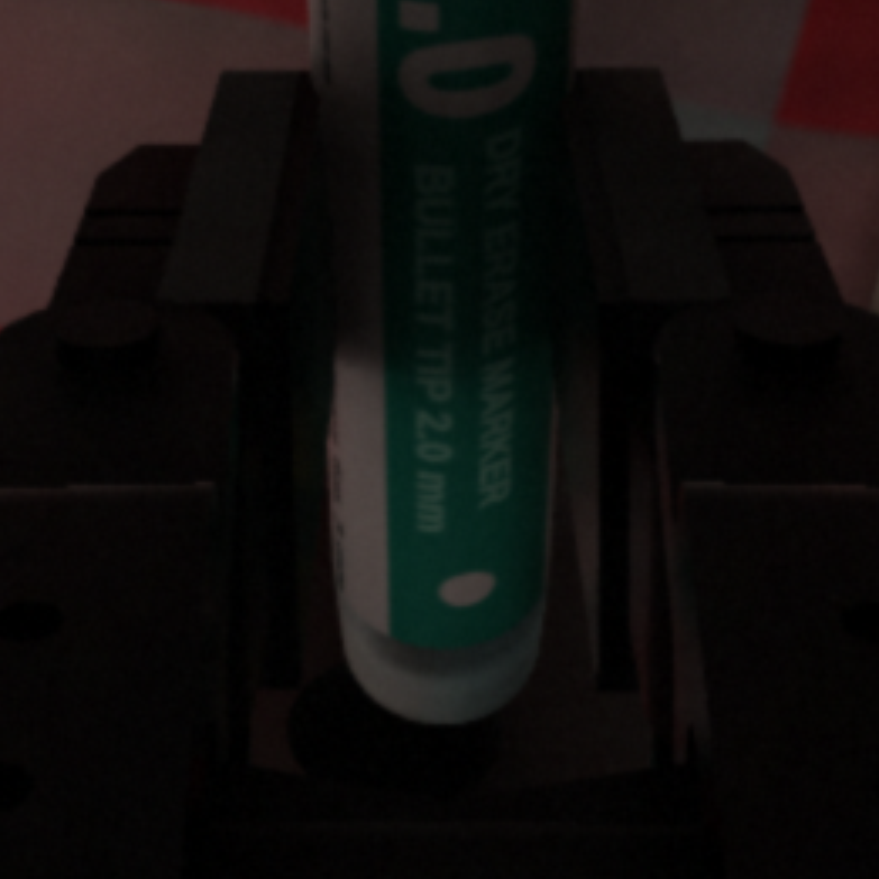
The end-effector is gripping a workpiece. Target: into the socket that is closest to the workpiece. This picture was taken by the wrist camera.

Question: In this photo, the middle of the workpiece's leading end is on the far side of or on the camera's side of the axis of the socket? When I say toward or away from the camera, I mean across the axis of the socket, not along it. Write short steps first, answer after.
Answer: Leading end at (440, 644), socket at (394, 727)
Gap along the axis ≈ 6.9 mm
Pushed straight in, it lands at (440, 714)
Its miss has a component of 14.3 px away from the camera
Scale that way ≈ 8.91 px/mm
Offset = 14.3 / 8.91 = 1.6 mm
=> Far side

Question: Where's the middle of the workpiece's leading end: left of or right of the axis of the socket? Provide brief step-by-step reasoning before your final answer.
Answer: Leading end at (440, 644), socket at (394, 727)
Gap along the axis ≈ 6.9 mm
Pushed straight in, it lands at (440, 714)
Its miss has a component of 45.0 px right
Scale that way ≈ 12.64 px/mm
Offset = 45.0 / 12.64 = 3.6 mm
=> Right

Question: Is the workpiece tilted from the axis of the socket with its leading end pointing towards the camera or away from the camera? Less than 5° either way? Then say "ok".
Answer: Away

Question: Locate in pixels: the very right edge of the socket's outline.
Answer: (503, 730)

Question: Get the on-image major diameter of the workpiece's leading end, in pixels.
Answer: 195 px

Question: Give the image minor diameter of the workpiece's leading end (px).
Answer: 170 px

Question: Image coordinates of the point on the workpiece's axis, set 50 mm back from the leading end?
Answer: (442, 204)

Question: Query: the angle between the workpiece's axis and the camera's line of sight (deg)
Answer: 33°

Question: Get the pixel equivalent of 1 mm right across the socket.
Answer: 12.7

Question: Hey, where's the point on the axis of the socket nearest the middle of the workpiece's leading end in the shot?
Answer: (395, 657)
